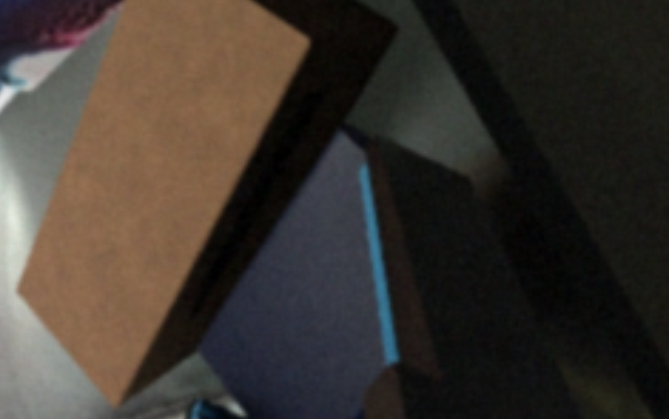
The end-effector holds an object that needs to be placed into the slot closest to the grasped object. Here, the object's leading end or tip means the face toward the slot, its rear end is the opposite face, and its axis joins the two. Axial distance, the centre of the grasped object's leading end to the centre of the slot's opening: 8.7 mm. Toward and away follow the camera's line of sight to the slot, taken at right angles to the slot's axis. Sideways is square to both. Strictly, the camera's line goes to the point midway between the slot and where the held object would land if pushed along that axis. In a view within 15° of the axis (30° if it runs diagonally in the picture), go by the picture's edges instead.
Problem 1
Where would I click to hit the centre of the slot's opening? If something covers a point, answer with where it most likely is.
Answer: (247, 217)
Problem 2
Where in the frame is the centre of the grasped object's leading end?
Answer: (262, 247)
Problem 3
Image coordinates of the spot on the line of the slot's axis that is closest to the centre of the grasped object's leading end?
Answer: (277, 244)
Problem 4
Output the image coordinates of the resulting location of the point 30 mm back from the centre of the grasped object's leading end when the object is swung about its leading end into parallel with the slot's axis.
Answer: (386, 357)
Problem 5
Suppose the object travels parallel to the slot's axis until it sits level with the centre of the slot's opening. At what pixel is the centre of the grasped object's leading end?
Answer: (231, 219)
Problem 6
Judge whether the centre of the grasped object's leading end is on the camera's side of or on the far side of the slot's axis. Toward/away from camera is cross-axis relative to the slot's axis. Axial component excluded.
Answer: camera's side
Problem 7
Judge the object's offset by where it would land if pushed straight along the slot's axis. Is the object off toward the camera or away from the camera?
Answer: toward the camera
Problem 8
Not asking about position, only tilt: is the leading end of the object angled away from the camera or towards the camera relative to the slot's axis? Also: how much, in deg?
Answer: away, 5°
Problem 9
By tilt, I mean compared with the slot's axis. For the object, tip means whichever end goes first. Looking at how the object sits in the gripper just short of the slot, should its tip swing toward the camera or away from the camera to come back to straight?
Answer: Its tip should swing 5° toward the camera.
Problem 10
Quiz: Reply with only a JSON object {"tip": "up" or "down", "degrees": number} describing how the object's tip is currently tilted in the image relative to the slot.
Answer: {"tip": "up", "degrees": 6}
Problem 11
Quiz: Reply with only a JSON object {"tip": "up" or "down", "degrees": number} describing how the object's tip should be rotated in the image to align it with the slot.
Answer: {"tip": "down", "degrees": 6}
